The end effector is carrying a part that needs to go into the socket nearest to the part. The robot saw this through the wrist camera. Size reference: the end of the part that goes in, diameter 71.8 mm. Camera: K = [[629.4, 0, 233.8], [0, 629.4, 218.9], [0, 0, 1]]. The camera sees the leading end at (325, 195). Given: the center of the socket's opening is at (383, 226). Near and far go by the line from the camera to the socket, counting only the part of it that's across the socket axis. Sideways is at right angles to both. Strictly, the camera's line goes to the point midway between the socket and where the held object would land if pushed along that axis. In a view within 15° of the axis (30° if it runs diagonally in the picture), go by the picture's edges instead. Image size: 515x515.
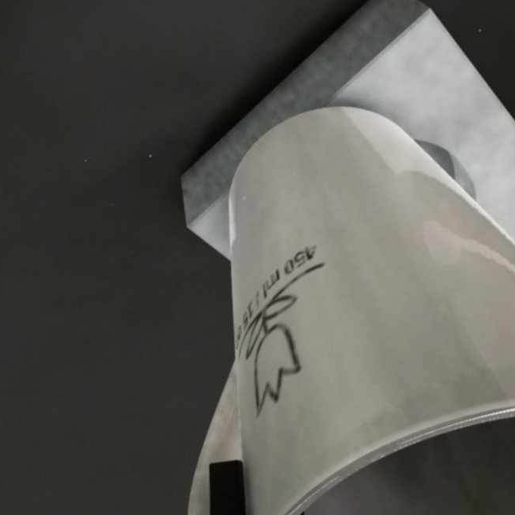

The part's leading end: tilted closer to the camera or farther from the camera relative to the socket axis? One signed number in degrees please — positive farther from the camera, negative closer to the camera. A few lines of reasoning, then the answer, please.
Leading end at (325, 195)
50 mm back along its center line: (364, 286)
If it were straight, that would be at (369, 283)
The difference has a component of 0.9 px farther from the camera
At about 2.61 px/mm, that's 0.9 / 2.61 = 0.3 mm
Its back end leans asin(0.3 / 50) = 0° that way
Answer: 0
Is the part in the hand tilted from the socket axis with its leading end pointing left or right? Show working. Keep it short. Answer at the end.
Leading end at (325, 195)
50 mm back along its center line: (364, 286)
If it were straight, that would be at (369, 283)
The difference has a component of 5.5 px left
At about 3.52 px/mm, that's 5.5 / 3.52 = 1.6 mm
Its back end leans asin(1.6 / 50) = 2° that way, so its leading end points right
Answer: Right
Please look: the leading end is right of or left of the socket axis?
Left
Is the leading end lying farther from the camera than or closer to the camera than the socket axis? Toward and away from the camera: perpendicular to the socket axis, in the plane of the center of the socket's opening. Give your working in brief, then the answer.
Leading end at (325, 195), socket at (383, 226)
Gap along the axis ≈ 6.3 mm
Pushed straight in, it lands at (321, 186)
Its miss has a component of 64.0 px closer to the camera
Scale that way ≈ 2.18 px/mm
Offset = 64.0 / 2.18 = 29.4 mm
Answer: Closer
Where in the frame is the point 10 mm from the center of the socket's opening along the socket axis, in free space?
(392, 241)
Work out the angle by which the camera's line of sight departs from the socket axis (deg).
39
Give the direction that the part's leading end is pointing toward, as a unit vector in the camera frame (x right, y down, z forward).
[-0.11, -0.55, 0.83]
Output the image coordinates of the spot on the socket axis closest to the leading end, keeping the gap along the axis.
(388, 235)
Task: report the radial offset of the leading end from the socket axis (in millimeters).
32.0
